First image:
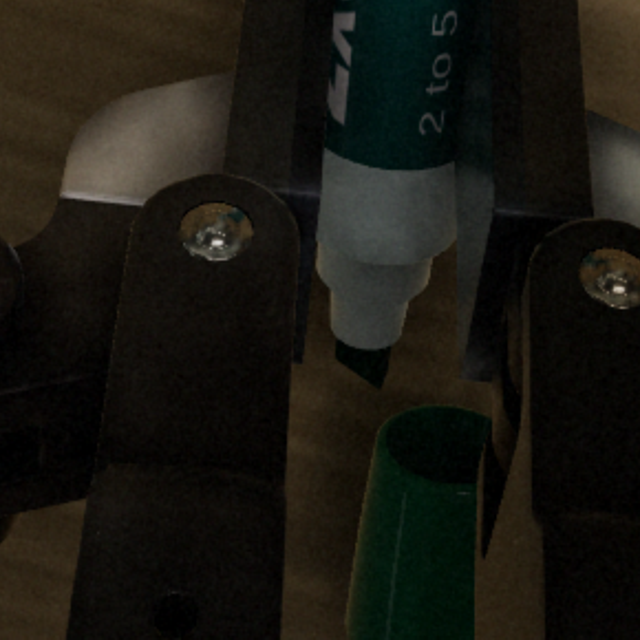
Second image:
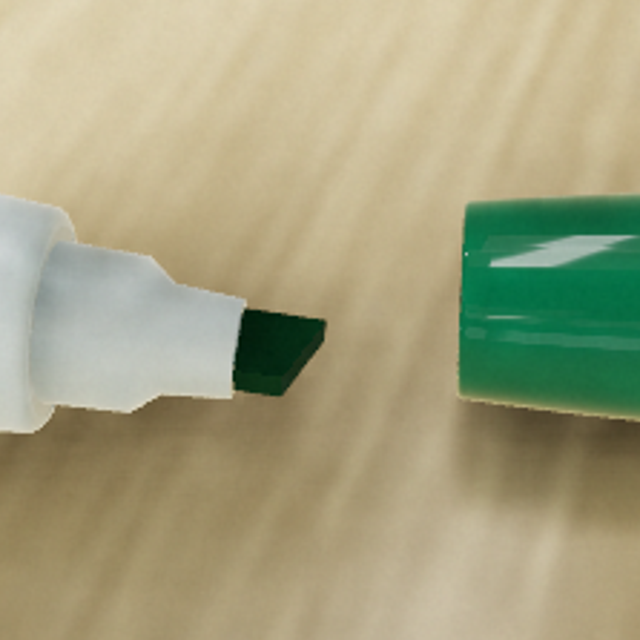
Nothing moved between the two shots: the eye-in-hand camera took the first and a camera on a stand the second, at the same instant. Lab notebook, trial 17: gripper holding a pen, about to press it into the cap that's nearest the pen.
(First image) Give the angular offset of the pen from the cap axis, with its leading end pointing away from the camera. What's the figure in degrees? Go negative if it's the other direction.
8.2

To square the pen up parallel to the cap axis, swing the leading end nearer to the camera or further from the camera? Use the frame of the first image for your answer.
Nearer
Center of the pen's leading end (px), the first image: (369, 376)
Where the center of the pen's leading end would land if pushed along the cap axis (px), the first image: (362, 461)
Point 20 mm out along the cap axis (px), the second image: (210, 291)

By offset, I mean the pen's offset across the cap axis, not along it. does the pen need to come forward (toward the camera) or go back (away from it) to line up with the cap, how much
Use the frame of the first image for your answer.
back, 4.9 mm

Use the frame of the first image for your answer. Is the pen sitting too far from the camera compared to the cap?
No
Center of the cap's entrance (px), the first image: (450, 444)
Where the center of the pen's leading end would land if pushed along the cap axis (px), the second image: (458, 354)
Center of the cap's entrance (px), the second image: (460, 300)
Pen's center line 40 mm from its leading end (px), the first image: (411, 32)
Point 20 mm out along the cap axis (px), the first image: (467, 272)
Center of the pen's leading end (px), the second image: (323, 349)

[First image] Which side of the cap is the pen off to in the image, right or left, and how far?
Left, 8.9 mm
